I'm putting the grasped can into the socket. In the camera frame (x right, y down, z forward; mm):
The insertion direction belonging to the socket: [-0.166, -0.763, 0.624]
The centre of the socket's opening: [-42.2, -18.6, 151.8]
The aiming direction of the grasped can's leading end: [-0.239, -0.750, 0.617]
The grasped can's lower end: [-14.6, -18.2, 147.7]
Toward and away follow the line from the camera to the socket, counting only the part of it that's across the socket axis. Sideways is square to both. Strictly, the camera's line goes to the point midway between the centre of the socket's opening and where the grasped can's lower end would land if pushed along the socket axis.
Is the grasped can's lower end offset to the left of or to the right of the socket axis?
right

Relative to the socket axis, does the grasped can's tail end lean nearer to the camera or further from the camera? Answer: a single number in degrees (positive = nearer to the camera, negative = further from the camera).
1

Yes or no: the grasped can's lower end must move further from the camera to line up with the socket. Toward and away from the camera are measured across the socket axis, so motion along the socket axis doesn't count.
yes

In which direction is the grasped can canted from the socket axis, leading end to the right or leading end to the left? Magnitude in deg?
4° left
